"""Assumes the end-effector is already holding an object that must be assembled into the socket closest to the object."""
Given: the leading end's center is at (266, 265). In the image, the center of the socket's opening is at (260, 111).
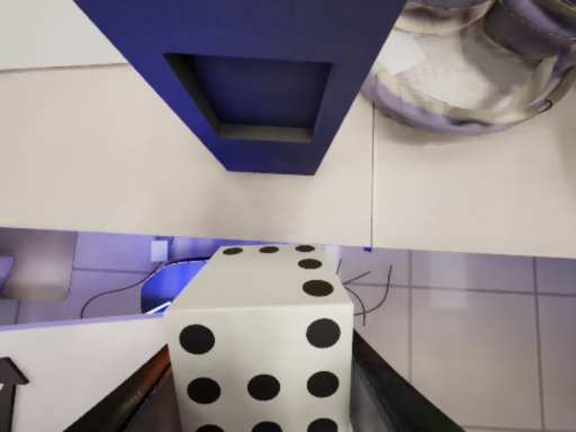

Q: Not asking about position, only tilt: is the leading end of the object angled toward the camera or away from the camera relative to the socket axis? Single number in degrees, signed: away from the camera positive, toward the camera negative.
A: -15
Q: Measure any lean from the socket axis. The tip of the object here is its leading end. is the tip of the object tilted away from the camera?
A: no
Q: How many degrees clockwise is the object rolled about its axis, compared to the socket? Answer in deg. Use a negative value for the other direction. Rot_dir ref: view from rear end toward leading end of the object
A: 1
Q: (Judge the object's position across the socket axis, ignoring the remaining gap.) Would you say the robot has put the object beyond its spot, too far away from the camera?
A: No
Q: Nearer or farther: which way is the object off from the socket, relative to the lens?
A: Nearer
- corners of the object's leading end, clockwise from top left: (220, 245), (319, 241), (355, 303), (160, 312)
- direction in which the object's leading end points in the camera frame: [-0.03, -0.98, -0.19]
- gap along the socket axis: 76.3 mm
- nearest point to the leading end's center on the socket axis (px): (251, 261)
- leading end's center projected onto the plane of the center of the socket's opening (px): (275, 101)
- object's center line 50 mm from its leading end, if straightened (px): (259, 386)
